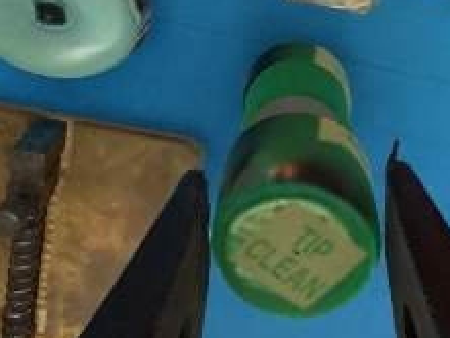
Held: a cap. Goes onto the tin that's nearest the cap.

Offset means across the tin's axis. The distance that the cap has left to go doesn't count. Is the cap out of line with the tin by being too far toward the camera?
Yes
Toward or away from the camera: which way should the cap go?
Away from the camera
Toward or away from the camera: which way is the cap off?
Toward the camera
